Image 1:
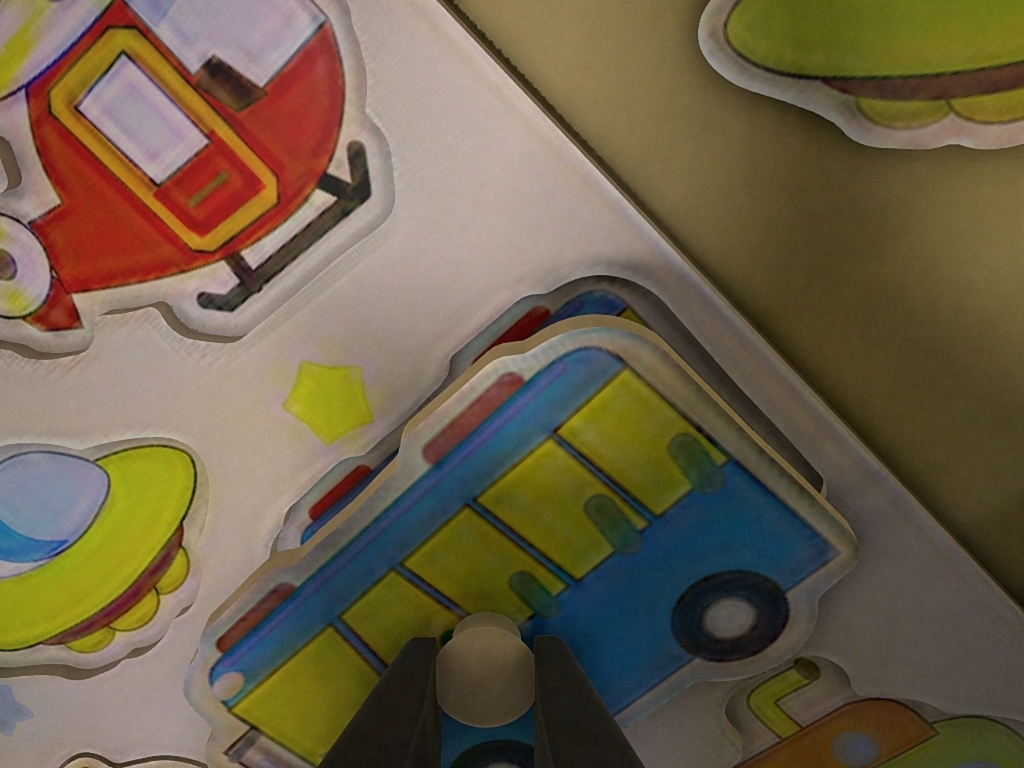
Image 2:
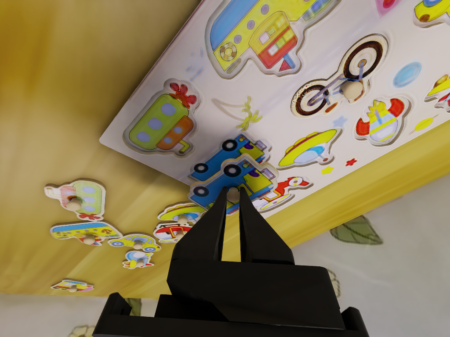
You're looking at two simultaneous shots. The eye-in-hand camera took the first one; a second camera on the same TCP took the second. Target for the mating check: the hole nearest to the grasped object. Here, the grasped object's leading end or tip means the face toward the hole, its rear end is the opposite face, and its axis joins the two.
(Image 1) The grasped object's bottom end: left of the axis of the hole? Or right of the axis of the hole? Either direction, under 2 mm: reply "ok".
ok
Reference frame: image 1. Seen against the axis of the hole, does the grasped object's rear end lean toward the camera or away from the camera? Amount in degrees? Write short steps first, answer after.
If it were straight, the grasped object would be seen about 37° from end-on
It's seen about 40° from end-on
Its rear end leans 40 - 37 = 3° away from the camera, so its leading end points toward the camera
=> 3 degrees away
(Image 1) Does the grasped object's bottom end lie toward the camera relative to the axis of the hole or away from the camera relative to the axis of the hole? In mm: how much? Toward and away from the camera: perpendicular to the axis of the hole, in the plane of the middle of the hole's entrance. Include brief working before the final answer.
Image 1: leading end at x=491, y=628, hole at x=512, y=547
Image 2: leading end at x=232, y=186, hole at x=230, y=165
Let g be the gap along the axis, d the offset away from image 1's camera, and s the offset to the right in image 1
s ≈ 0.5 mm
In image 1 it looks 9.9 mm out along the axis: 0.53 g + 0.85 d = 9.9
In image 2 it looks 18.7 mm out along the axis: 0.71 g - 0.63 d - 0.3 s = 18.7
Solving: g = 23.7 mm, d = -3.2 mm
=> 3.2 mm toward
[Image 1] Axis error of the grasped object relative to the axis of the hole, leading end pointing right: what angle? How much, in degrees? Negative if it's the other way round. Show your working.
Leading end at x=491, y=628
10 mm back along its center line: x=490, y=688
If it were straight, that would be at x=474, y=681
The difference has a component of 16.6 px right
At about 9.05 px/mm, that's 16.6 / 9.05 = 1.8 mm
Its rear end leans asin(1.8 / 10) = 10° that way, so its leading end points left
=> -10
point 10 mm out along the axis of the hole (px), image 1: x=500, y=585
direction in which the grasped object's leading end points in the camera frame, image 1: [0.00, -0.44, 0.90]
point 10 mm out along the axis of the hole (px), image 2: x=232, y=173
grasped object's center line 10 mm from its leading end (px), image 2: x=232, y=195
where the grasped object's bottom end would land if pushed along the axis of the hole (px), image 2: x=229, y=167
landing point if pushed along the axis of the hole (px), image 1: x=521, y=530
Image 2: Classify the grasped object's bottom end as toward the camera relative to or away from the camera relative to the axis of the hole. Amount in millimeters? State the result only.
2.7 mm away
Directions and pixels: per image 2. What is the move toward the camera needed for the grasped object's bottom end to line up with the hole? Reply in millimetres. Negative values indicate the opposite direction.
+2.7
